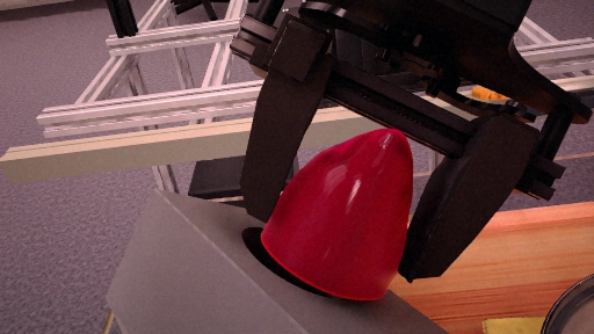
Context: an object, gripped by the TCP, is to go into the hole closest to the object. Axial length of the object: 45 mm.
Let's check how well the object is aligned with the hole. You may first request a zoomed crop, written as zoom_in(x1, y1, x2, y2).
zoom_in(200, 34, 500, 334)
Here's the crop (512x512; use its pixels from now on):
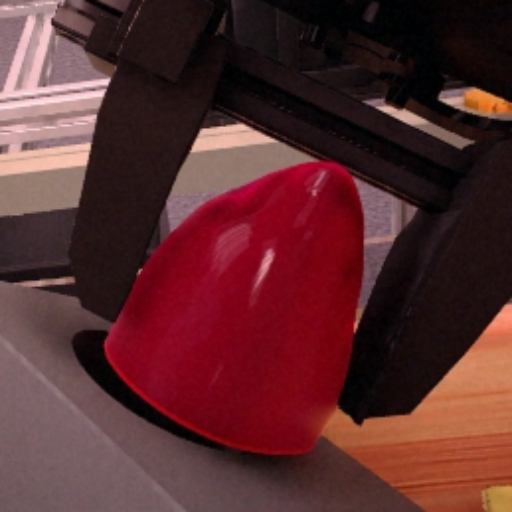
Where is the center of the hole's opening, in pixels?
[180, 391]
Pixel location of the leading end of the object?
[206, 393]
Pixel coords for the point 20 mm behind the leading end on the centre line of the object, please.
[257, 291]
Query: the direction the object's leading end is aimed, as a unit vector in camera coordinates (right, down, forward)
[-0.43, 0.89, 0.13]
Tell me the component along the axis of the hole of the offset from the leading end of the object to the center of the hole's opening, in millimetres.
2
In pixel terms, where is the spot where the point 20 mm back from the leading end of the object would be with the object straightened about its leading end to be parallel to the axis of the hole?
[256, 290]
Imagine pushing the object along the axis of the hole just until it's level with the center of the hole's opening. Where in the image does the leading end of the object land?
[201, 404]
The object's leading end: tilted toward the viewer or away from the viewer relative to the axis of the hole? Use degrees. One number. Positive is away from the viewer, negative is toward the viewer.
1
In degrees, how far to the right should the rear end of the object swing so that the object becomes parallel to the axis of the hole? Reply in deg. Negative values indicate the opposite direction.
0
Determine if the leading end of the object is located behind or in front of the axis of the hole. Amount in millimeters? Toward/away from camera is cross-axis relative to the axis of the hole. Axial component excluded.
1 mm in front
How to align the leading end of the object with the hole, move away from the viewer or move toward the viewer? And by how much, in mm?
1 mm away
